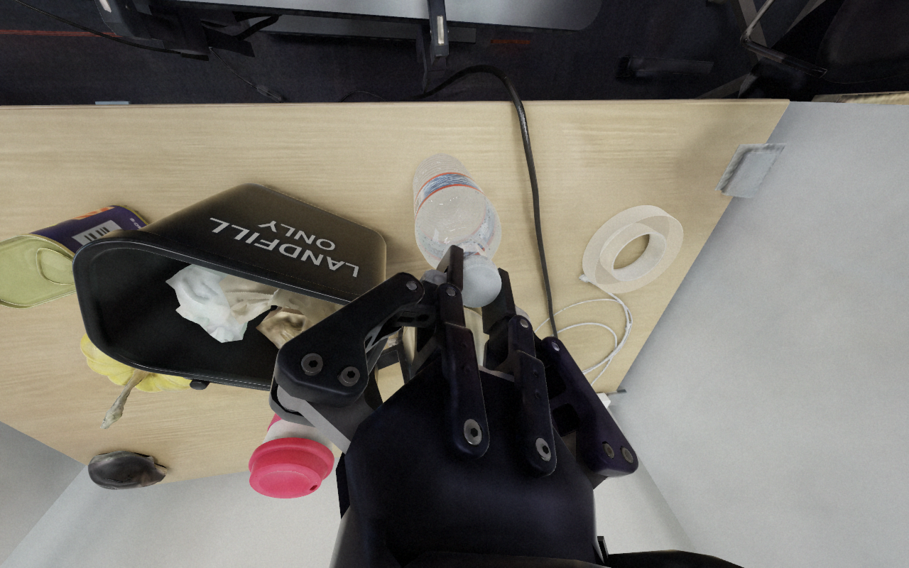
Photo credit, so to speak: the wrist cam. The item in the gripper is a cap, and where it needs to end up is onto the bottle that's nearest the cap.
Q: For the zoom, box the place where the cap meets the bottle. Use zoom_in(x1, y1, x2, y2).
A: zoom_in(430, 220, 530, 320)
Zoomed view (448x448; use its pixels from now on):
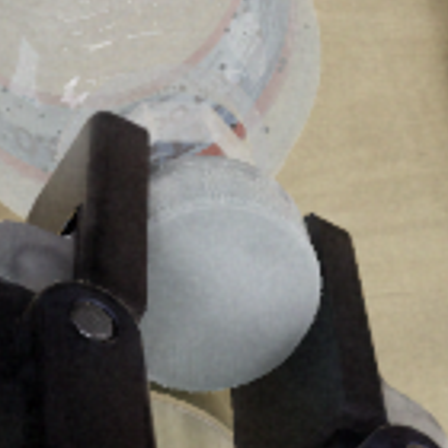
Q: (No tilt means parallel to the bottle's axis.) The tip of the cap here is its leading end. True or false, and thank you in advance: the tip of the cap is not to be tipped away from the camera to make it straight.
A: True
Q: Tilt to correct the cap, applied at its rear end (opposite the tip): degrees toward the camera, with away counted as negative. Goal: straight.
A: -8°
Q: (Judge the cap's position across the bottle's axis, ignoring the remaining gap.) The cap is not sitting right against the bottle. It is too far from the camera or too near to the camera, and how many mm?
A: Too far from the camera, by 2 mm.
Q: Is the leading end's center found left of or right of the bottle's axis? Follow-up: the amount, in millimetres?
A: 0 mm
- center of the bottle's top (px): (176, 202)
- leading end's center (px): (196, 256)
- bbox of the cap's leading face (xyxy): [86, 154, 305, 349]
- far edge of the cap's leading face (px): (227, 343)
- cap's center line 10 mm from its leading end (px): (209, 293)
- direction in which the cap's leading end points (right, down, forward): [-0.09, -0.47, 0.88]
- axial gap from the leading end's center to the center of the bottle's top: 11 mm
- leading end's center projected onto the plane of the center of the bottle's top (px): (181, 212)
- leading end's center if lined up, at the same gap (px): (192, 246)
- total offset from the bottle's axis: 2 mm
